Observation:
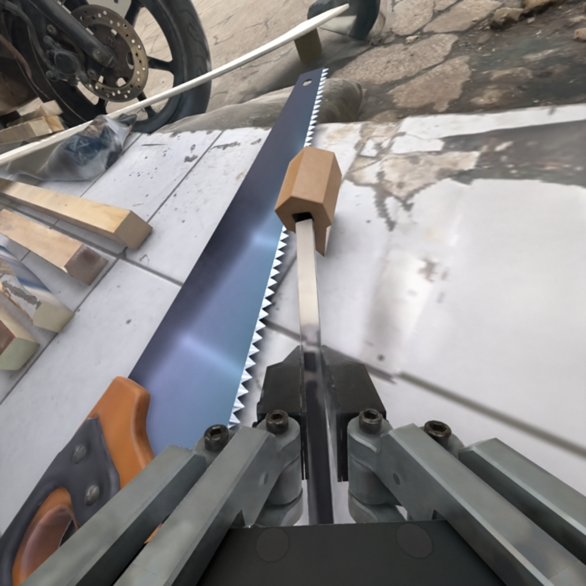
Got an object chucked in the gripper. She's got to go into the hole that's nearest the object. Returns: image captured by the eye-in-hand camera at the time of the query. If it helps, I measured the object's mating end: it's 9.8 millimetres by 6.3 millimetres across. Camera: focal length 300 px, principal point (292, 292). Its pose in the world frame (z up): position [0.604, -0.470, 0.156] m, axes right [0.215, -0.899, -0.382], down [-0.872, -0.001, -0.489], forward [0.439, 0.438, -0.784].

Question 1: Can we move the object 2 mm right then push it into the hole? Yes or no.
No. That move goes the wrong way. Swing the object's back end 14° left and 3° away from the camera, pivoting on its leading end. Roll it 11° counterclockwise, as seen from its back end. Move the object 2 mm left. Then push it straight in.
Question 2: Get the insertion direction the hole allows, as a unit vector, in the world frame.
[1.00, 0.00, 0.00]
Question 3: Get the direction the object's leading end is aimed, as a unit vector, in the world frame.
[0.97, 0.23, 0.07]
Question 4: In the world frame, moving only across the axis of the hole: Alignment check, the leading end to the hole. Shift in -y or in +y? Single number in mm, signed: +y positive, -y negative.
+2
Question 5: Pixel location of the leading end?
(304, 223)
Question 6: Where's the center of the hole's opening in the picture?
(303, 217)
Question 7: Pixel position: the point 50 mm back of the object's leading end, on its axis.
(309, 302)
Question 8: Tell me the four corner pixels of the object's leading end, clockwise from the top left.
(294, 221), (312, 218), (313, 225), (297, 228)
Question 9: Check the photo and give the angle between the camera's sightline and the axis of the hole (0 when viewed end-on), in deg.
50°
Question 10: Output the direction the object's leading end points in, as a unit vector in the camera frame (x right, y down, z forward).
[-0.03, -0.88, 0.47]
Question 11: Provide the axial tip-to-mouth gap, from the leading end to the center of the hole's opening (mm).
4 mm
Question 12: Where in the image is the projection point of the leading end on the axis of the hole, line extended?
(301, 223)
